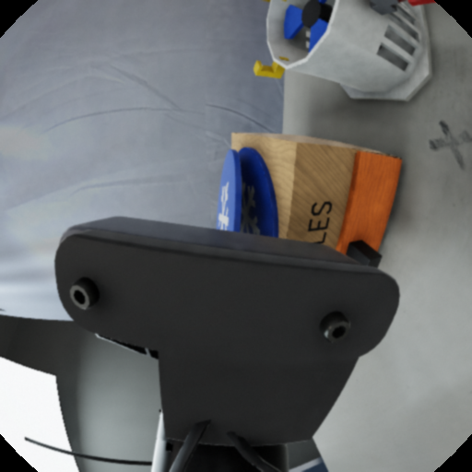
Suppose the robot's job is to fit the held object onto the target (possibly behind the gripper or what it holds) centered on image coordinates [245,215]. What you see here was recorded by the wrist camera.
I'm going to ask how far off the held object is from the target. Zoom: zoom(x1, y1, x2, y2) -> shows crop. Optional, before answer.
zoom(150, 50, 440, 340)
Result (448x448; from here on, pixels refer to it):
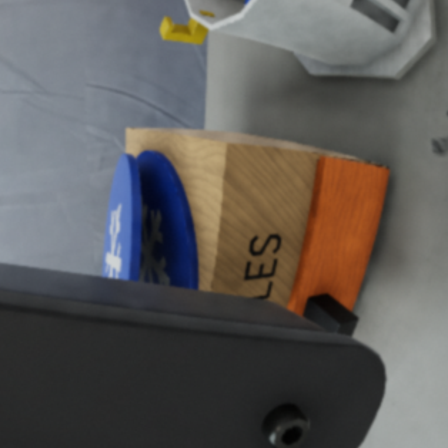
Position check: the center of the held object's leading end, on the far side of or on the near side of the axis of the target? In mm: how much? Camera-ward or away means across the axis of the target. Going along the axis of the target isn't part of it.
Can't tell exactly from this view: somewhere between 10.0 mm to the near side and 6.0 mm to the far side. I'd look again from closer, or from another side.
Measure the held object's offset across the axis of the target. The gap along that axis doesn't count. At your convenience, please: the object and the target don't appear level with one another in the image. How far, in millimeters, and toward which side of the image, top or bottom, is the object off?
Toward the bottom, 1.8 mm
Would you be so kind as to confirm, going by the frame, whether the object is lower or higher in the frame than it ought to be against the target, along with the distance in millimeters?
Lower, 1.8 mm
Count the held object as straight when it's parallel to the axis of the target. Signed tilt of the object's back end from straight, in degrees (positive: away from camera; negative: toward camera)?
+3°
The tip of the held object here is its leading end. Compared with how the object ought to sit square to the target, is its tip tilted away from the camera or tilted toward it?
Toward it
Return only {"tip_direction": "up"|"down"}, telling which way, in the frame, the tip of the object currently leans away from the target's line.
{"tip_direction": "down"}
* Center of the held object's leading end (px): [119, 261]
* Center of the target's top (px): [147, 255]
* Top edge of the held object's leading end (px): [125, 159]
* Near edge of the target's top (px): [189, 251]
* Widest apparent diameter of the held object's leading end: 215 px
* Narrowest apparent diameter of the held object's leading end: 32 px
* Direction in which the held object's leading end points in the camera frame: [0.98, 0.05, 0.18]
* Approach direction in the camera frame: [0.97, -0.12, 0.22]
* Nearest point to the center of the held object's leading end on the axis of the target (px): [118, 258]
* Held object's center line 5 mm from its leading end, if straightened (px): [112, 261]
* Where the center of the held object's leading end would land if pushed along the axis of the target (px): [148, 258]
